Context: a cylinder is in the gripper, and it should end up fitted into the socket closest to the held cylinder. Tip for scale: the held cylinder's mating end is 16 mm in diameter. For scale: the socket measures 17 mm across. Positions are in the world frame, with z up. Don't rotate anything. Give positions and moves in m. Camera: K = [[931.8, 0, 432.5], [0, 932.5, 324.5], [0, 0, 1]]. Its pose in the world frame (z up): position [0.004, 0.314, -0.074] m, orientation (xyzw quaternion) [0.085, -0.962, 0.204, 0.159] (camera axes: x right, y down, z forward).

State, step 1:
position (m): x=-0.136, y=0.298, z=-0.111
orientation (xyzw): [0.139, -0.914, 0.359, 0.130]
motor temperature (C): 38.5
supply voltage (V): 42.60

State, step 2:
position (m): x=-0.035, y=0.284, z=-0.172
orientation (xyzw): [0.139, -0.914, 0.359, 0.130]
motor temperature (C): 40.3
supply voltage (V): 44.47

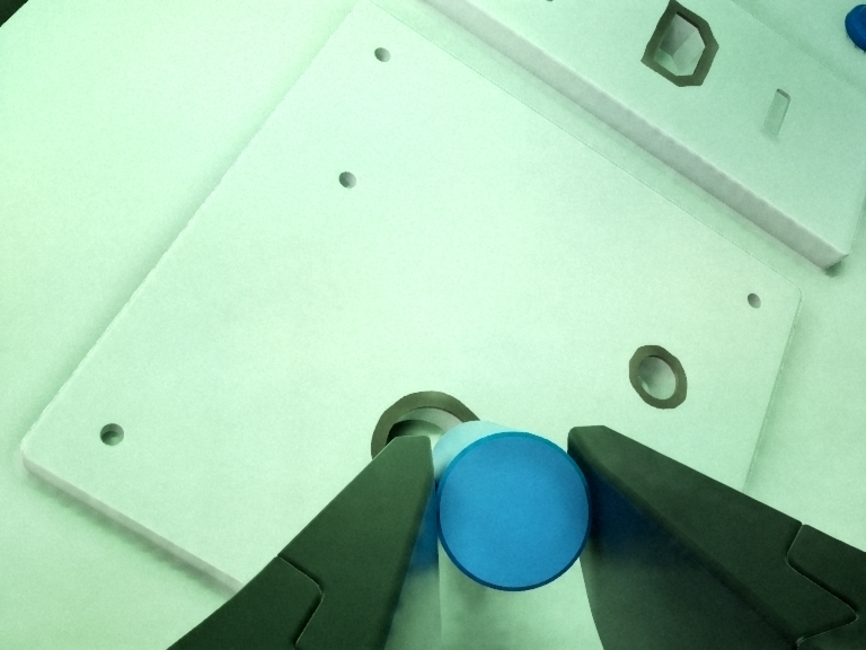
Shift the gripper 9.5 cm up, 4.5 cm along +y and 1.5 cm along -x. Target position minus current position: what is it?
x=-0.015, y=0.045, z=0.095

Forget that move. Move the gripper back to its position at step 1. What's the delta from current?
x=-0.101, y=0.014, z=0.061

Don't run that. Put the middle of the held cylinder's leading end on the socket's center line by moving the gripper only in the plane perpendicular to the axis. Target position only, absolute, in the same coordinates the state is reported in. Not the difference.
x=-0.032, y=0.279, z=-0.172
